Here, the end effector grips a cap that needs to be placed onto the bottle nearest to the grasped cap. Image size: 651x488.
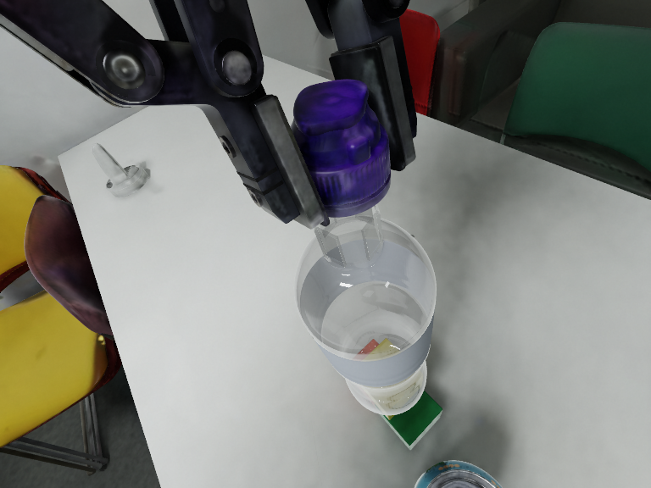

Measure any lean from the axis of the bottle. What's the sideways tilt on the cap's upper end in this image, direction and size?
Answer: Right, 3°

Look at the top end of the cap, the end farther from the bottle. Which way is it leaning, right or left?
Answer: Right

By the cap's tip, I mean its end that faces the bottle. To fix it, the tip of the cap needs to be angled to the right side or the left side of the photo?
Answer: It needs to be angled to the right side.

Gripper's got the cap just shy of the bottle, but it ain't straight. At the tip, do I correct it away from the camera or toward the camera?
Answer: Away

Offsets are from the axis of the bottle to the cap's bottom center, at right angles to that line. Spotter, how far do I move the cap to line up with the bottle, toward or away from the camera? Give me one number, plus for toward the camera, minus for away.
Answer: -2 mm

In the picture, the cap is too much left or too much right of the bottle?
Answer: Too much right
